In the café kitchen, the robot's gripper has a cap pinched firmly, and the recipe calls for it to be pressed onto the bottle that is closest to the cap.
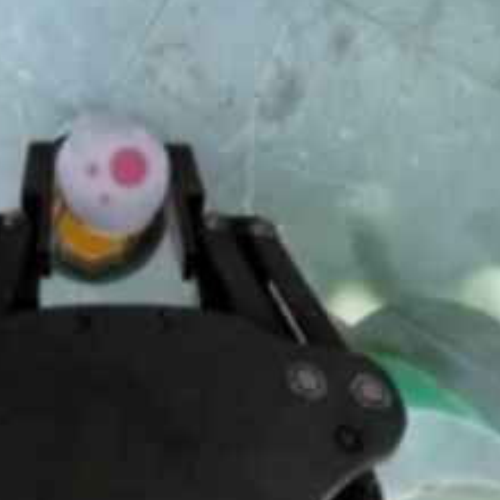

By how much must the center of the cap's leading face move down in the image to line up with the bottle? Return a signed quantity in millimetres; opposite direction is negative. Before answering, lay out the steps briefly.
Leading end at (109, 171), bottle at (91, 236)
Gap along the axis ≈ 6.2 mm
Pushed straight on, it lands at (109, 168)
Its miss has a component of 68.4 px up in the image
Scale that way ≈ 3.71 px/mm
Offset = 68.4 / 3.71 = 18.4 mm
Answer: 18.4
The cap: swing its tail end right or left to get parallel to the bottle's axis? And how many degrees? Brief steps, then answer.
Leading end at (109, 171)
10 mm back along its center line: (111, 174)
If it were straight, that would be at (108, 178)
The difference has a component of 2.7 px right
At about 3.85 px/mm, that's 2.7 / 3.85 = 0.7 mm
Its tail end leans asin(0.7 / 10) = 4° that way, so its leading end points left
Answer: left, 4°
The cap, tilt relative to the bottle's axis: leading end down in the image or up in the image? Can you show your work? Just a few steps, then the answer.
Leading end at (109, 171)
10 mm back along its center line: (111, 174)
If it were straight, that would be at (108, 178)
The difference has a component of 4.4 px up in the image
At about 4.01 px/mm, that's 4.4 / 4.01 = 1.1 mm
Its tail end leans asin(1.1 / 10) = 6° that way, so its leading end points down in the image
Answer: down
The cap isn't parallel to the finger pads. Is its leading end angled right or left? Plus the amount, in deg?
0°
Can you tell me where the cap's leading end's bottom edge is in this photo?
(109, 228)
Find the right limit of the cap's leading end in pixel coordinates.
(161, 172)
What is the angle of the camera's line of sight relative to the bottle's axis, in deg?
14°
